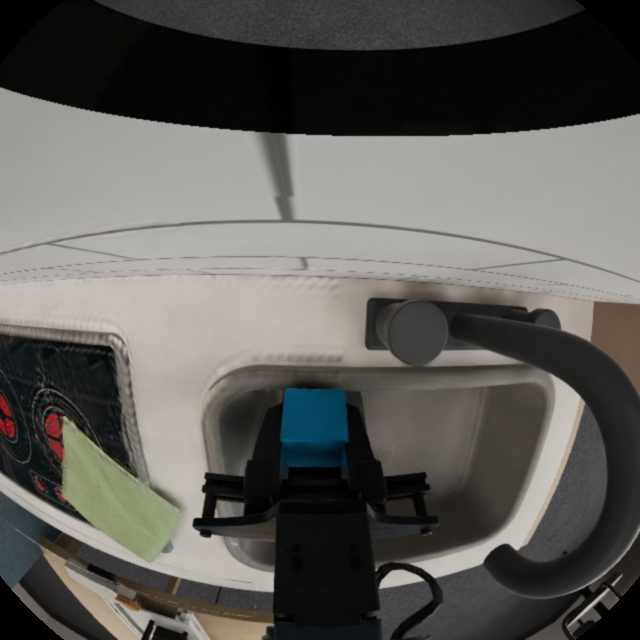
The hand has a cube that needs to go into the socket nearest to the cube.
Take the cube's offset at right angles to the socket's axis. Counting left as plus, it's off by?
6.9 mm
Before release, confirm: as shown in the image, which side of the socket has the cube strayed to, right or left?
Left
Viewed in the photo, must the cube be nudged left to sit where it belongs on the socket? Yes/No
No
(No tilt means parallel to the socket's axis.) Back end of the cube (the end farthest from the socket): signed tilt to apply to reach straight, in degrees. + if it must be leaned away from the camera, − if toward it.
6°
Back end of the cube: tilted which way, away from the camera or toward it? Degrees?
Toward the camera, 6°
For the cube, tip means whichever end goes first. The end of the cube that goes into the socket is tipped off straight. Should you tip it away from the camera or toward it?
toward
